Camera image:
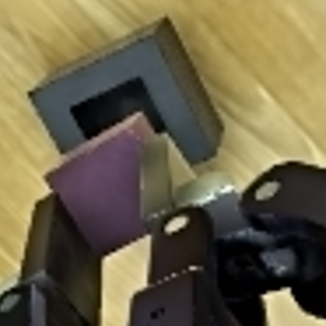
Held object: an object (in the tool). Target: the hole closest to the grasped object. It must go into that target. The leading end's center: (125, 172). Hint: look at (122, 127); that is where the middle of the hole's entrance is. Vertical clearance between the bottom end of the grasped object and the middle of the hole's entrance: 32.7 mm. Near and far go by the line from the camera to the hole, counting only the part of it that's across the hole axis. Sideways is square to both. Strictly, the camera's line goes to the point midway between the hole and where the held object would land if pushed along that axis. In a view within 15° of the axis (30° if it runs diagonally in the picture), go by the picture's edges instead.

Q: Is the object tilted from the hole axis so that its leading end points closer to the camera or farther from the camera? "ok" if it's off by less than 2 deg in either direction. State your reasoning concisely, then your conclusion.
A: If it were straight, the object would be seen about 27° from end-on
It's seen about 15° from end-on
Its rear end leans 27 - 15 = 12° closer to the camera, so its leading end points farther from the camera
=> Farther
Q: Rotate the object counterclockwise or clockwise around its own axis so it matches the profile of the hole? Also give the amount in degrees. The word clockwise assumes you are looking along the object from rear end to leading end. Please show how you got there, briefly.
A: Across its leading end, its midline runs from (102, 132) to (148, 210)
Matched to the hole, that would run from (105, 131) to (145, 212)
So it's rolled about 4° counterclockwise
=> 4 deg clockwise
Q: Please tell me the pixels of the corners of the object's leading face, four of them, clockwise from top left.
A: (63, 154), (141, 110), (188, 189), (109, 231)
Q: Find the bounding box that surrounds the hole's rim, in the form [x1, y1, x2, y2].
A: [68, 75, 177, 177]
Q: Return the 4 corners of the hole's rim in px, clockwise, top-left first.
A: (68, 108), (139, 75), (177, 147), (106, 177)
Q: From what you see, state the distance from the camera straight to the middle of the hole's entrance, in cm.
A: 23.6 cm
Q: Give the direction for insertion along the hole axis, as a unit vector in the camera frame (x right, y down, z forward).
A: [0.20, -0.31, 0.93]
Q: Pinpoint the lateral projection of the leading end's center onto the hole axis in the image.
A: (96, 169)
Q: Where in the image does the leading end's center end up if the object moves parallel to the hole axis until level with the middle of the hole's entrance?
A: (148, 130)
